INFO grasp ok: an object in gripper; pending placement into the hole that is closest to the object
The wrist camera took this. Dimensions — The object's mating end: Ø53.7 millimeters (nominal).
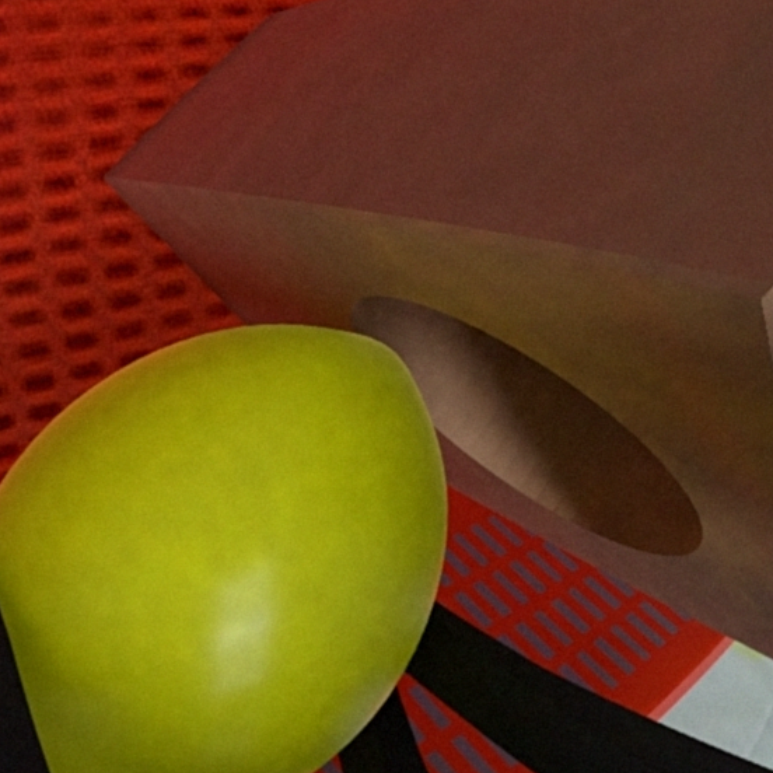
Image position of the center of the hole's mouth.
(517, 439)
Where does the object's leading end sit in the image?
(389, 349)
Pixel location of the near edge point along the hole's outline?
(586, 395)
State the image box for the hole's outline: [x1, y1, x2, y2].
[351, 296, 702, 555]
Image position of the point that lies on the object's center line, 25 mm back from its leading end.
(266, 502)
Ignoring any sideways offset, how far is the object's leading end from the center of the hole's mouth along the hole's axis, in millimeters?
2.2 mm
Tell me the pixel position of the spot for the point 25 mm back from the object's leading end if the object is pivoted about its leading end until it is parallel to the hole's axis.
(265, 501)
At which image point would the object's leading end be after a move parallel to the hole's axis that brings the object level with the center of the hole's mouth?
(399, 337)
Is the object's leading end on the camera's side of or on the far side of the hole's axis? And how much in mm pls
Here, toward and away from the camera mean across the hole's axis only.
5.8 mm to the camera's side
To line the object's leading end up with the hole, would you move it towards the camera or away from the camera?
Away
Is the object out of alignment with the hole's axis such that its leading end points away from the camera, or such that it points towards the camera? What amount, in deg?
1° towards
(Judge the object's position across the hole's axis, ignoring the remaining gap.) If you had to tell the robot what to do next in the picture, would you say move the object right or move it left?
I'd say move it right.
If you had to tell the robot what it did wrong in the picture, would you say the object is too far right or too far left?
I'd say it's too far left.
